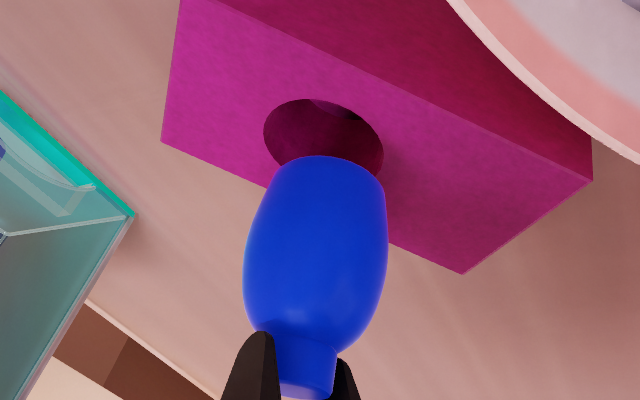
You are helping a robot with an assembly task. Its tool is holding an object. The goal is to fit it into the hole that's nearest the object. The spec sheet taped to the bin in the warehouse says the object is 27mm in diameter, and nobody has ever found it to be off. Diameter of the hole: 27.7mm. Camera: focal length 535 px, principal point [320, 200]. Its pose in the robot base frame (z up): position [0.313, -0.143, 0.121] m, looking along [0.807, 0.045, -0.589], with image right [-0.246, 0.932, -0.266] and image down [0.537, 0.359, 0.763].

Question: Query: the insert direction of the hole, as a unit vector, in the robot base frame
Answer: [0.00, 0.00, -1.00]
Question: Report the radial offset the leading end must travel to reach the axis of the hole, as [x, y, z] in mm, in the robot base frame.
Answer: [3.1, -4.0, 0.0]
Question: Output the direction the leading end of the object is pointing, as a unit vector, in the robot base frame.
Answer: [-0.07, -0.13, -0.99]
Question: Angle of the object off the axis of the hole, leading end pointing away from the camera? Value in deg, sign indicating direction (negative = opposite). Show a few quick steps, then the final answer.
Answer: Leading end at [328, 186]
30 mm back along its center line: [303, 327]
If it were straight, that would be at [284, 317]
The difference has a component of 5.4 px further from the camera
At about 2.31 px/mm, that's 5.4 / 2.31 = 2.3 mm
Its tail end leans asin(2.3 / 30) = 4° that way, so its leading end points nearer to the camera
Final answer: -4
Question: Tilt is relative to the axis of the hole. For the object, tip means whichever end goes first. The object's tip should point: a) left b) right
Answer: b
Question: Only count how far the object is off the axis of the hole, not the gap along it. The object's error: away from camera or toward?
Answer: Toward the camera.
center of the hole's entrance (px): [322, 147]
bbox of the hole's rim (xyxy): [263, 99, 383, 188]
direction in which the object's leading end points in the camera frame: [0.16, -0.84, 0.52]
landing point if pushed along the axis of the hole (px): [342, 145]
